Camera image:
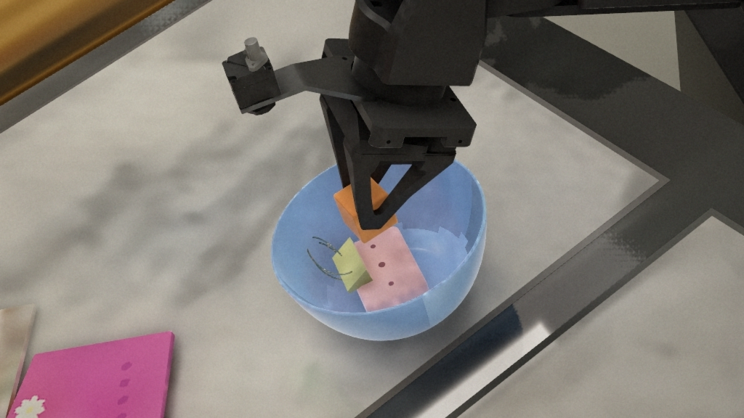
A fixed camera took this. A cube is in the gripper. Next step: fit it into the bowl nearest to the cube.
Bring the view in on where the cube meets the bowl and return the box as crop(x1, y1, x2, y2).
crop(200, 68, 550, 418)
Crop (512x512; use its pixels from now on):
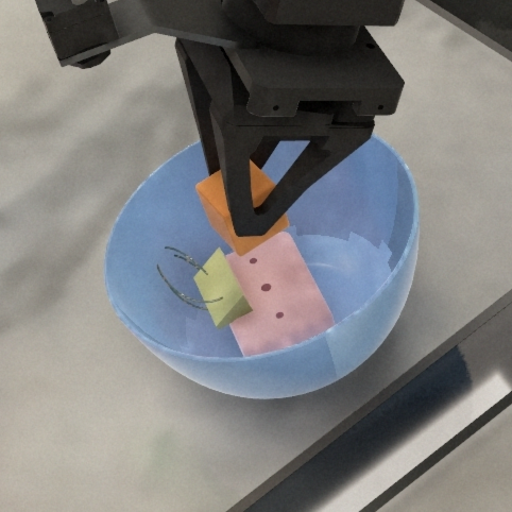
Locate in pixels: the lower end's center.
(250, 226)
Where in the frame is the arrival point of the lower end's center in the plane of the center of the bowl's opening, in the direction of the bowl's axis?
(251, 229)
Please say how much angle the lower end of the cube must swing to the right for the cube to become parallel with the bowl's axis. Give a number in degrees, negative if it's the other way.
1.1
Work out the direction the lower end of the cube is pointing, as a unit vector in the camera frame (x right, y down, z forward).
[0.25, 0.67, 0.69]
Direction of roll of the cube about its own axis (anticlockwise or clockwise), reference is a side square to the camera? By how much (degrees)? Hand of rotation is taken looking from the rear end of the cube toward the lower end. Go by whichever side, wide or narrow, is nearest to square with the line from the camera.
16.3° anticlockwise
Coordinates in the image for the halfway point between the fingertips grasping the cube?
(238, 214)
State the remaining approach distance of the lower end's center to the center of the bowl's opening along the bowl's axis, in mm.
2.1 mm
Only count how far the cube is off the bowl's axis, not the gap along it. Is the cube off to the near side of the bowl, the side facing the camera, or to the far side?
far
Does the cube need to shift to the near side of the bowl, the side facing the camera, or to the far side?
near
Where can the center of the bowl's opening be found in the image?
(257, 229)
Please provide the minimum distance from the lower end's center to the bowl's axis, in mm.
2.6
